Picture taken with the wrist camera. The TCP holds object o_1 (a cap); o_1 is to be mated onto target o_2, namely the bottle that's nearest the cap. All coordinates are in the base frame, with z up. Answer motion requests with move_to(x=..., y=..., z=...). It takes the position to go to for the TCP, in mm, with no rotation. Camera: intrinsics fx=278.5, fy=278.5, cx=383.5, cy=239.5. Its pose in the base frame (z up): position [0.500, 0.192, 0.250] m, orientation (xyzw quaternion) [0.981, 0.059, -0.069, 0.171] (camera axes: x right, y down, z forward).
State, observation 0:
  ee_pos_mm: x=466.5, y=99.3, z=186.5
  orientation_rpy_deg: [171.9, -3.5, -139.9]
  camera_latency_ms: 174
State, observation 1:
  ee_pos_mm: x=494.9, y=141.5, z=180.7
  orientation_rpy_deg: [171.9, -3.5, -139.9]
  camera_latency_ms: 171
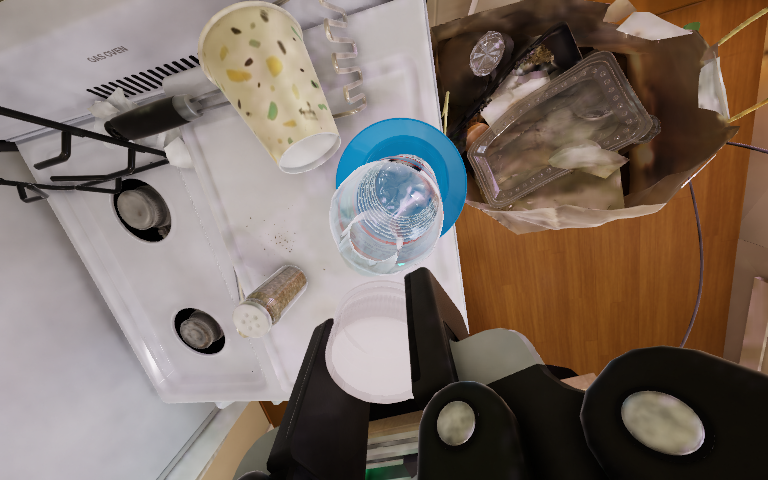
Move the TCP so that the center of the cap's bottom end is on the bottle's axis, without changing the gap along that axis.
move_to(x=482.3, y=148.8, z=180.7)
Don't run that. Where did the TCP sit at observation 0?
x=466.5, y=99.3, z=186.5
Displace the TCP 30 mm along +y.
move_to(x=494.9, y=171.5, z=180.7)
